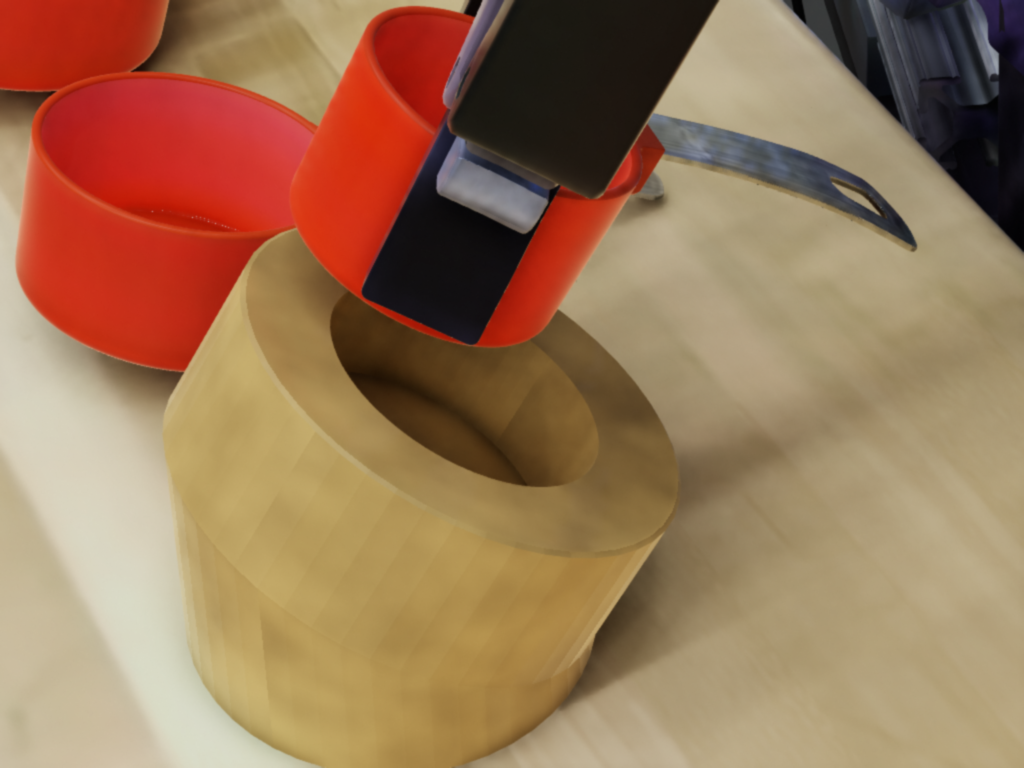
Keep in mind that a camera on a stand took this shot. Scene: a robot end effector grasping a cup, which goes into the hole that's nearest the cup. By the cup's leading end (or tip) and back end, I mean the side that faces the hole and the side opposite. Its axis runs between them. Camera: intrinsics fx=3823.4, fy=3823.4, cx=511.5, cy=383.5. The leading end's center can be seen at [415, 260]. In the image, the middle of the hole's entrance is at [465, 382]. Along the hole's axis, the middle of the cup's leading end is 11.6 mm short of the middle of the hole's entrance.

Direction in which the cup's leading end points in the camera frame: [-0.45, 0.76, 0.47]
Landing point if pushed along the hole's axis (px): [384, 310]

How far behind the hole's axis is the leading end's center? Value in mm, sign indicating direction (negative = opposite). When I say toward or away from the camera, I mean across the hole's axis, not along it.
6.6

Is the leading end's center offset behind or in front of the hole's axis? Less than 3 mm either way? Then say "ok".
Behind

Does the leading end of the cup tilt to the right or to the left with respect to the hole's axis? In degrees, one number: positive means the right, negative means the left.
1

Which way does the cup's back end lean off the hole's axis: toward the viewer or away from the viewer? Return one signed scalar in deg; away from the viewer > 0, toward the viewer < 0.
1

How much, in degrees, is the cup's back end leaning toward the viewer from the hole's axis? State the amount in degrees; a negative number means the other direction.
-1
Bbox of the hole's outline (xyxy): [330, 282, 598, 487]
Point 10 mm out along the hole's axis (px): [492, 339]
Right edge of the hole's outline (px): [595, 462]
